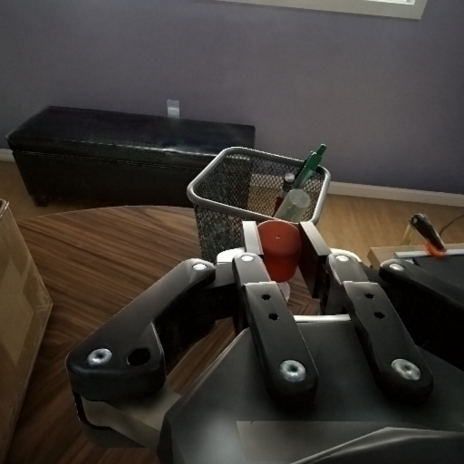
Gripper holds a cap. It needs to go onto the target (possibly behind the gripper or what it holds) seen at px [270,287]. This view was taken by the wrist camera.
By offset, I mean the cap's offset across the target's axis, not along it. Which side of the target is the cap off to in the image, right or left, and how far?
Left, 1.8 mm
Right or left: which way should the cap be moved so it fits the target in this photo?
right
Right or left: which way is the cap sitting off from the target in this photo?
left
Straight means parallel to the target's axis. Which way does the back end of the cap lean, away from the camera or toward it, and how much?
Toward the camera, 6 degrees.
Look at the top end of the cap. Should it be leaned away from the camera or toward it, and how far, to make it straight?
Away from the camera, 6 degrees
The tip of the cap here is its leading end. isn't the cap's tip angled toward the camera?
no
